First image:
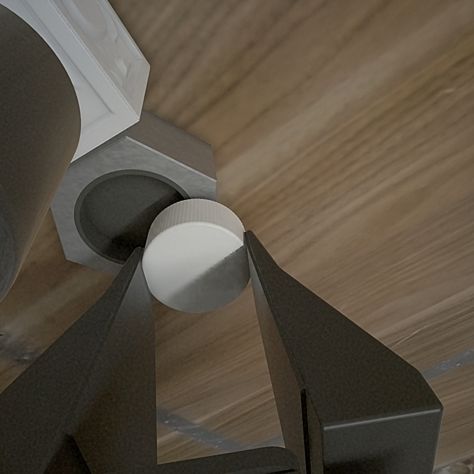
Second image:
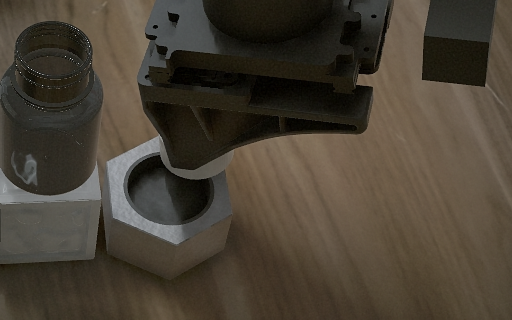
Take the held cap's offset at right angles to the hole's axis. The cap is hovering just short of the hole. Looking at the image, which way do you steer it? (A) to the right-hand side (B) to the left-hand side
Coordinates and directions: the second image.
B
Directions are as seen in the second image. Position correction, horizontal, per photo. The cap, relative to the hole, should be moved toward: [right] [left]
Left
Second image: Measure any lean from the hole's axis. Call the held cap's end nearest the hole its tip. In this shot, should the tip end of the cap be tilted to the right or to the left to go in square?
It should be tilted to the left.
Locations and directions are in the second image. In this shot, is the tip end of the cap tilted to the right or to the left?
It's tilted to the right.
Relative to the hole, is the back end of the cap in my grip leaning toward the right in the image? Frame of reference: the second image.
No
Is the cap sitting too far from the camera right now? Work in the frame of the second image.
Yes
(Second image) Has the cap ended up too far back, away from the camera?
Yes
